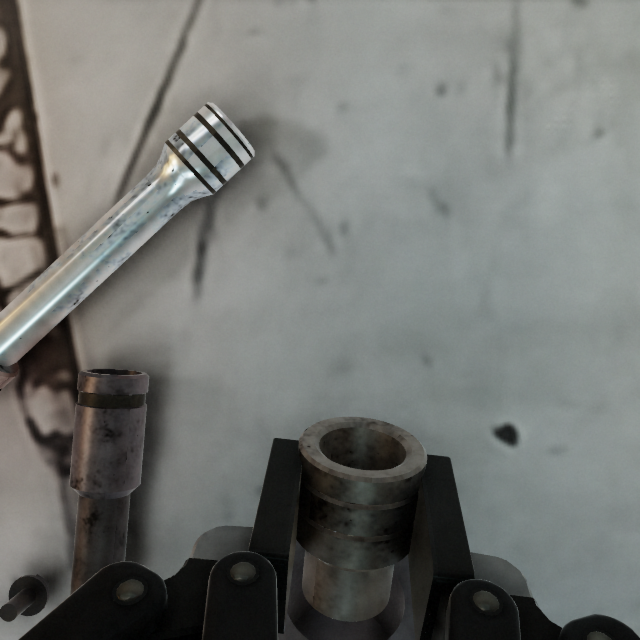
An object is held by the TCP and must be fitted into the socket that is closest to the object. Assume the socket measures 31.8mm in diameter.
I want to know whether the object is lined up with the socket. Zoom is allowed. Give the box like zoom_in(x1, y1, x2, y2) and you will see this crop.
zoom_in(160, 310, 490, 640)
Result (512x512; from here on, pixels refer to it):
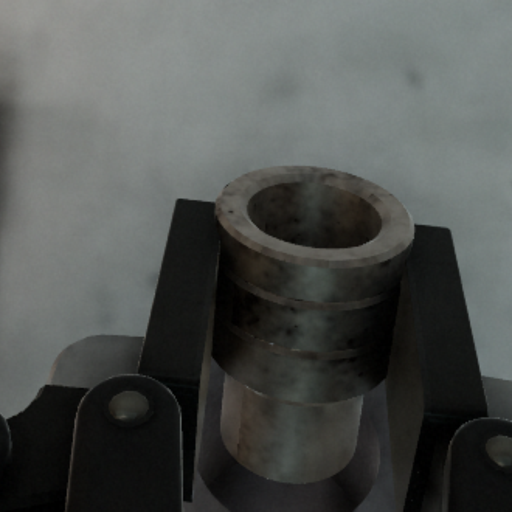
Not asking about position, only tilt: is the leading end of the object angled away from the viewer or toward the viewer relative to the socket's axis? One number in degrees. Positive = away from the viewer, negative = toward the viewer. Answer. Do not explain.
-10.9
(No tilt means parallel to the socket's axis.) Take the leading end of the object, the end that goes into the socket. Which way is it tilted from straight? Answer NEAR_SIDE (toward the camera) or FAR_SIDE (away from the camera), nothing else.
NEAR_SIDE
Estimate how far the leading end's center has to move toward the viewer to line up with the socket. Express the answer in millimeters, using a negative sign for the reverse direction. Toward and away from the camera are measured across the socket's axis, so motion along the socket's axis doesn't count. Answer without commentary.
-0.4
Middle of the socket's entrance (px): (286, 441)
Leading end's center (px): (287, 433)
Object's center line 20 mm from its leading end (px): (300, 332)
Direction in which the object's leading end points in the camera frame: [-0.09, 0.95, 0.29]
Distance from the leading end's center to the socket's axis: 0.5 mm
